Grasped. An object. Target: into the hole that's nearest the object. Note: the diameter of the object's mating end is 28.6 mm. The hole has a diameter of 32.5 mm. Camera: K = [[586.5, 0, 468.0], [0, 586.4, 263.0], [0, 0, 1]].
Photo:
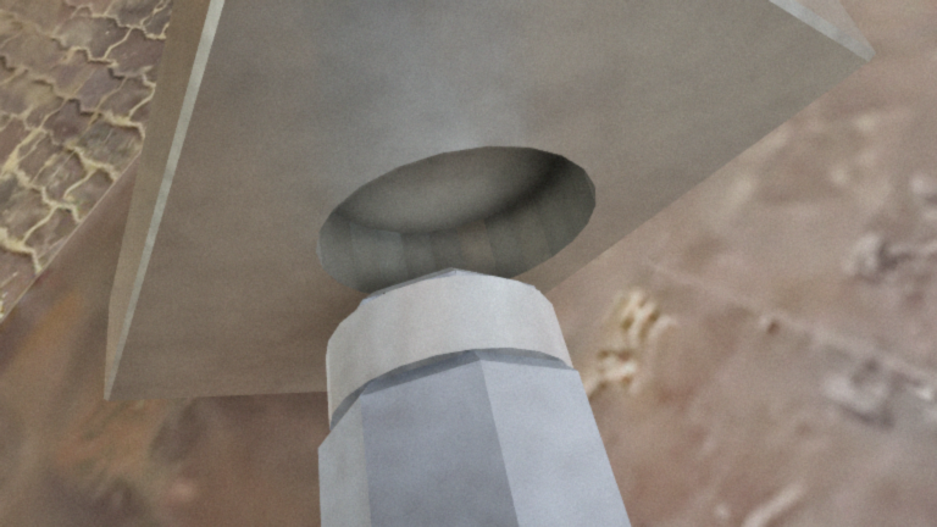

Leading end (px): [440, 325]
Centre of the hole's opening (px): [459, 236]
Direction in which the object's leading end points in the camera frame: [-0.19, -0.78, 0.60]
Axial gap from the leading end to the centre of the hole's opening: 0.0063 m
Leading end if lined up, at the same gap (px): [471, 284]
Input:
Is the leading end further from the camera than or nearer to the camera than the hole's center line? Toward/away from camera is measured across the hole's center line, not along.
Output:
Further
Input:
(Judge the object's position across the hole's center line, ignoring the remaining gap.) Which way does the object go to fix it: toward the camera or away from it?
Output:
Toward the camera, 10.5 mm.
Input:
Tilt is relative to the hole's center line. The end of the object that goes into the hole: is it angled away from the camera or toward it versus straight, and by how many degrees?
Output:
Away from the camera, 11°
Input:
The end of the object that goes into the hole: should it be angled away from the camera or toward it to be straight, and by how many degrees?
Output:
Toward the camera, 11°
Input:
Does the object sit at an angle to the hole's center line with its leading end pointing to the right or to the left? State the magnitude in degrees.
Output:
0°
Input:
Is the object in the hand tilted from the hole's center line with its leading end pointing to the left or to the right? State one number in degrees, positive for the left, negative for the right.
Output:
0
